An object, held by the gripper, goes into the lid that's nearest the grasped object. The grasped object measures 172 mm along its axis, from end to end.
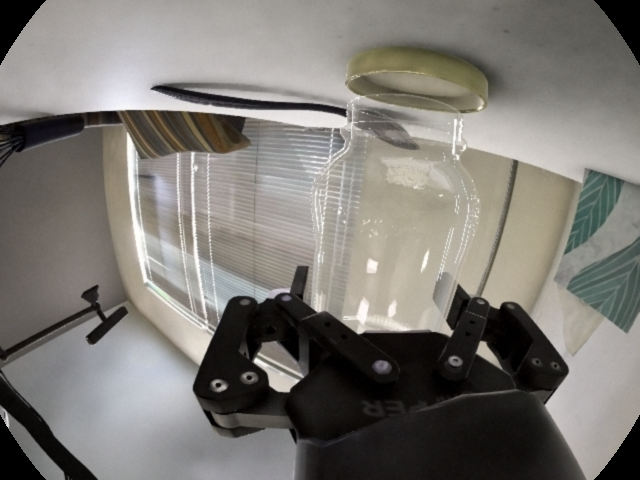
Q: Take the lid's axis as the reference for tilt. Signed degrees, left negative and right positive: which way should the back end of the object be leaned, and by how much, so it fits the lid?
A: -2°

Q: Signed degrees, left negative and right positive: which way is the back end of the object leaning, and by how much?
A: +2°

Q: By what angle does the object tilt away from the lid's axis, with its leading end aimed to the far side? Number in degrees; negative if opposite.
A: 3

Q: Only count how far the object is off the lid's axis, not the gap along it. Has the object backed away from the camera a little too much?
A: Yes

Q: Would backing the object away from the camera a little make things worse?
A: Yes
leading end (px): x=405, y=110
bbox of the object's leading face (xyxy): [347, 92, 463, 122]
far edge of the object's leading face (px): x=405, y=120
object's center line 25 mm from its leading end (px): x=402, y=157
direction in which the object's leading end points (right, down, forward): [0.07, -0.95, -0.30]
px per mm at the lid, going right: 2.2
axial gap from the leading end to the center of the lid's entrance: 6 mm
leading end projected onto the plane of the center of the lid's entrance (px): x=406, y=99
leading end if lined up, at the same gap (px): x=415, y=107
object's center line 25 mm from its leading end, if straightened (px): x=399, y=157
